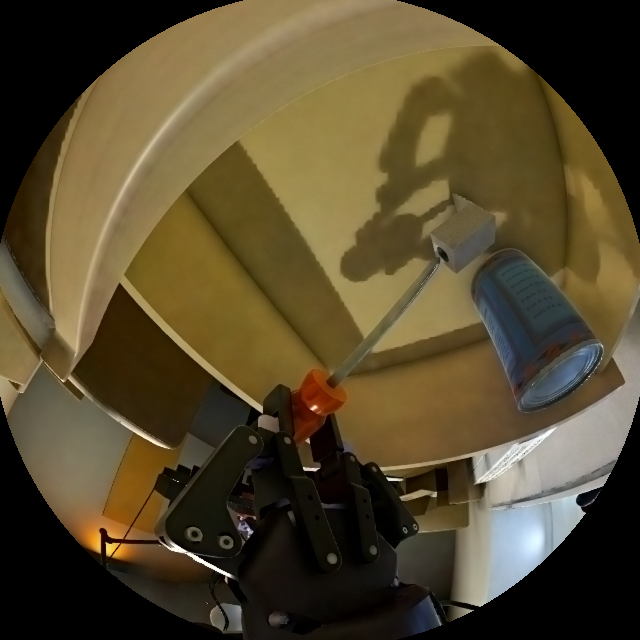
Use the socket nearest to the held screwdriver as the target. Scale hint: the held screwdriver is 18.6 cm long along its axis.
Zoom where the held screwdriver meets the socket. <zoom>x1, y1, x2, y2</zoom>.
<zoom>380, 230, 480, 330</zoom>
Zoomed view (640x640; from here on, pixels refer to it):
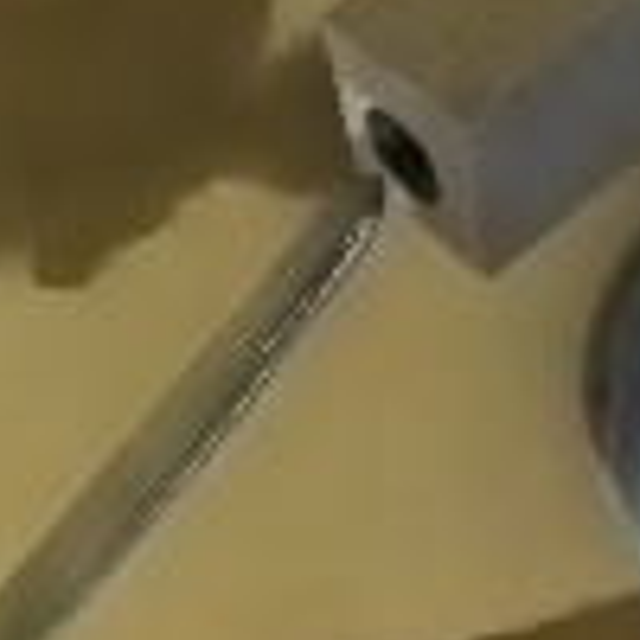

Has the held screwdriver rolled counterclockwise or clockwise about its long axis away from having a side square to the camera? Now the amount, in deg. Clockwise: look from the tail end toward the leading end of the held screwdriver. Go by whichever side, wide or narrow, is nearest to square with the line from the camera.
Unclear from this view: somewhere between 19 deg counterclockwise and 66 deg counterclockwise. I'd look again from closer, or from another side.

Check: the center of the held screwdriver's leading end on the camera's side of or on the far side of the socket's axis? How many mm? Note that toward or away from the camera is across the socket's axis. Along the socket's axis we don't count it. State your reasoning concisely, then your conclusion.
Leading end at (381, 177), socket at (402, 157)
Gap along the axis ≈ 1.3 mm
Pushed straight in, it lands at (391, 169)
Its miss has a component of 16.2 px away from the camera
Scale that way ≈ 3.99 px/mm
Offset = 16.2 / 3.99 = 4.1 mm
=> far side, 4.1 mm

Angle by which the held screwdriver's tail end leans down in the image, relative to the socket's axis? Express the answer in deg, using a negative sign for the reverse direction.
+14

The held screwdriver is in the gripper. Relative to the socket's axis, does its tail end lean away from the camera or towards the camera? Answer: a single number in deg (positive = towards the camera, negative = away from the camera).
+1

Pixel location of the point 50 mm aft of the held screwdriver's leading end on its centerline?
(45, 592)

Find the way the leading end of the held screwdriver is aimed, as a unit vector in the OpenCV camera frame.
[0.64, -0.75, -0.17]

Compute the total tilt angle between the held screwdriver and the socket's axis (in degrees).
14 deg
